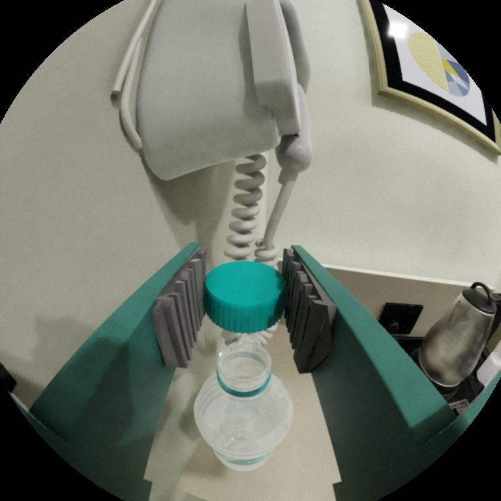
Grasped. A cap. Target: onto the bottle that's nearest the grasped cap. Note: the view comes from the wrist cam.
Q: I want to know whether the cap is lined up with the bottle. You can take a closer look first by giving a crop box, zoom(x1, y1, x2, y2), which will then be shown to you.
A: zoom(150, 270, 310, 430)
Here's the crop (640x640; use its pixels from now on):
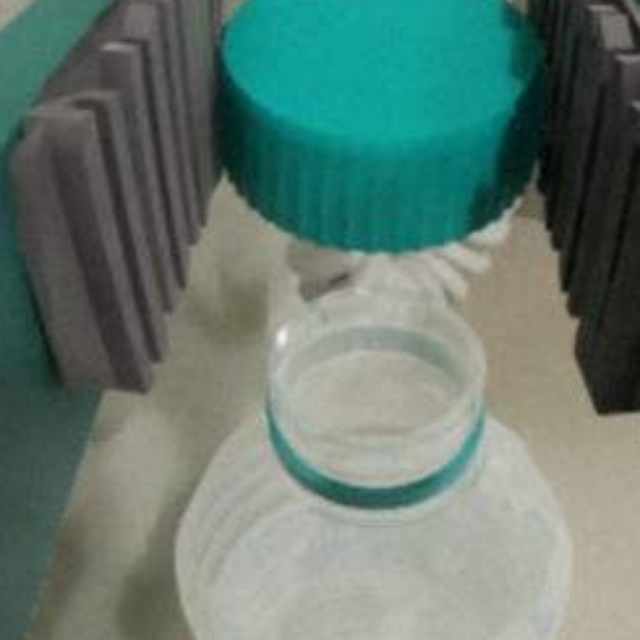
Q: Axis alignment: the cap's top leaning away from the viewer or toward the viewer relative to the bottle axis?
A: Toward
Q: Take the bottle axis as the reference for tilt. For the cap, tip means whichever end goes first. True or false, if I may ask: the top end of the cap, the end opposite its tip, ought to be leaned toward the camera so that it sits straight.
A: False
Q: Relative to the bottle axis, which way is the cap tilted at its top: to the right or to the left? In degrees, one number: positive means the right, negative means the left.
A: +0.5
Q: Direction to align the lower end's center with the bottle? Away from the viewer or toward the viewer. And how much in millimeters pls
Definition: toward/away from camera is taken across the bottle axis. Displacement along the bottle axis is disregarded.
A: Toward, 0.6 mm
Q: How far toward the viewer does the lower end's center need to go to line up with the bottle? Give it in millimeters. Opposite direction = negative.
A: +0.6
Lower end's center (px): (378, 136)
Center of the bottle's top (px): (376, 358)
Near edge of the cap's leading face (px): (376, 255)
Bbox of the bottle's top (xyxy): [266, 281, 485, 448]
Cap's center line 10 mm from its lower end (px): (381, 54)
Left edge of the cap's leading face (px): (221, 129)
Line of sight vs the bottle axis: 37.4°
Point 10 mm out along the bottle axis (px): (376, 309)
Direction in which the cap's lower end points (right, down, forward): [-0.04, 0.91, 0.41]
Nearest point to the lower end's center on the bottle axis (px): (379, 139)
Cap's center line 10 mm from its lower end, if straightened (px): (380, 50)
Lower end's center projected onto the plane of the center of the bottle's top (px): (375, 354)
